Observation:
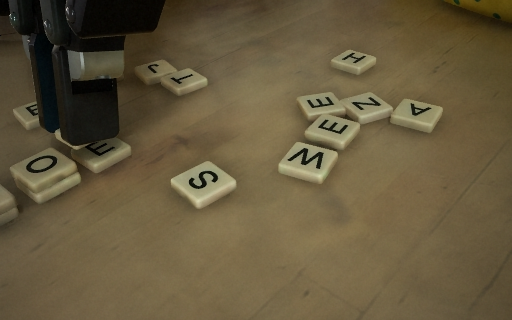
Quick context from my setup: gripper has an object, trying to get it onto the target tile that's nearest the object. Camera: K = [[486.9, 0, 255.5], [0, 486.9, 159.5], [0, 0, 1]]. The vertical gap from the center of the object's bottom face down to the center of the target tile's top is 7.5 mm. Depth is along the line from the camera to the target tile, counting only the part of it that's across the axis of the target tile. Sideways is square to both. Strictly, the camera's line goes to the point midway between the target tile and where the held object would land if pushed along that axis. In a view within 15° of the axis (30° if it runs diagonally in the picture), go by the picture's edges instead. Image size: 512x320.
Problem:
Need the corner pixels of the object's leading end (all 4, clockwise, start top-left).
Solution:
(55, 138), (95, 119), (118, 129), (76, 150)
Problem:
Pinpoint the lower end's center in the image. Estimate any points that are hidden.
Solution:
(86, 134)
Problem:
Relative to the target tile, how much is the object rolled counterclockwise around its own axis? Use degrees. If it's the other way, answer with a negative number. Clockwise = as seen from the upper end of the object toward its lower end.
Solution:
-3
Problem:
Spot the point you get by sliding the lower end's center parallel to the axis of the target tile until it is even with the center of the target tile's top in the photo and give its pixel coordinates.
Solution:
(90, 149)
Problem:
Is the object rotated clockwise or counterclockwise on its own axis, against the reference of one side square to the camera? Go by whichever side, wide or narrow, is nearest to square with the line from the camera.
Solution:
Counterclockwise
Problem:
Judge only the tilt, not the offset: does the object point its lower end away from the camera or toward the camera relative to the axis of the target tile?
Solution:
Toward
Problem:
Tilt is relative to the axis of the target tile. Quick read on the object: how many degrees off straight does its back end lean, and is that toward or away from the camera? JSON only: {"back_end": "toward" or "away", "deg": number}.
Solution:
{"back_end": "away", "deg": 5}
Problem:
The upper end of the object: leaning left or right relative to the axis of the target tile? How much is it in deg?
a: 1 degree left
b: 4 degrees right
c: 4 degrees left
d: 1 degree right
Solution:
c
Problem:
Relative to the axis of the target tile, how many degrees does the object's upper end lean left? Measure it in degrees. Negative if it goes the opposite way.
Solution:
4
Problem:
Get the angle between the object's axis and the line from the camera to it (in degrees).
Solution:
66 degrees
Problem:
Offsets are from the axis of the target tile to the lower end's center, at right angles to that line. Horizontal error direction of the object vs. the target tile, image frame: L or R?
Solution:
L
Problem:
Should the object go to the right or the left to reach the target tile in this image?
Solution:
The right
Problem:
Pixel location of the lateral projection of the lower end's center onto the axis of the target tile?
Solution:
(96, 132)
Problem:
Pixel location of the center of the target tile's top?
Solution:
(100, 147)
